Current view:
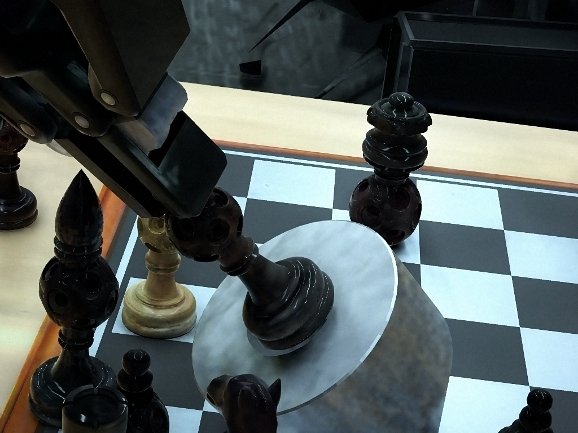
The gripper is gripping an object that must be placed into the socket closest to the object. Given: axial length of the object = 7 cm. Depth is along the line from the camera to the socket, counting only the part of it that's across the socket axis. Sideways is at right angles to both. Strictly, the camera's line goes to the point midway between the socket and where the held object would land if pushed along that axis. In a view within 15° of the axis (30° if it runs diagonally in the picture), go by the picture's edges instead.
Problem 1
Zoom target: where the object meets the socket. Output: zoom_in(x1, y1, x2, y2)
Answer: zoom_in(180, 180, 430, 430)
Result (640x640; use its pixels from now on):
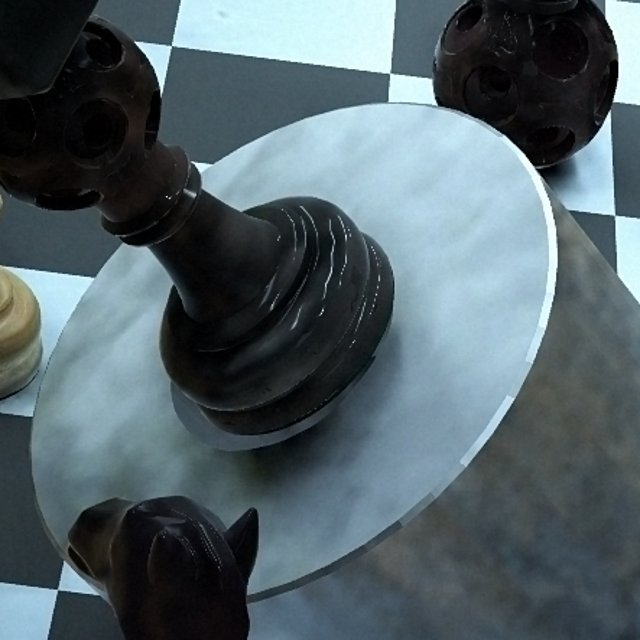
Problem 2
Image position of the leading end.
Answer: (298, 336)
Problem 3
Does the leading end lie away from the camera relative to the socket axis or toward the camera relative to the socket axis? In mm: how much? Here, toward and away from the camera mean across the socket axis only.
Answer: Toward, 7.6 mm
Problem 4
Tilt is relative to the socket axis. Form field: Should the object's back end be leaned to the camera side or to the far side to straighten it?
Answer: The back end should be leaned 5° to the camera side.
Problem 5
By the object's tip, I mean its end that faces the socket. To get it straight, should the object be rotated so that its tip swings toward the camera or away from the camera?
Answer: Away from the camera
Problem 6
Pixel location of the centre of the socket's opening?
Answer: (281, 341)
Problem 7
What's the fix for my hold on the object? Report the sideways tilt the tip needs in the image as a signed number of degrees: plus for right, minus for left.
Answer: -3°
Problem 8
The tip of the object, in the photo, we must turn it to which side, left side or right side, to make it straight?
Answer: left
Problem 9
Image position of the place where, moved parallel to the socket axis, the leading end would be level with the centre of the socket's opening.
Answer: (320, 361)
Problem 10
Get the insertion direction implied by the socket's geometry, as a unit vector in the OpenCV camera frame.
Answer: [0.51, 0.61, 0.61]
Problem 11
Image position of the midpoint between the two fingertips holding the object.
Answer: (15, 30)
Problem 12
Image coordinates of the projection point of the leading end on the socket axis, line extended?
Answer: (258, 316)
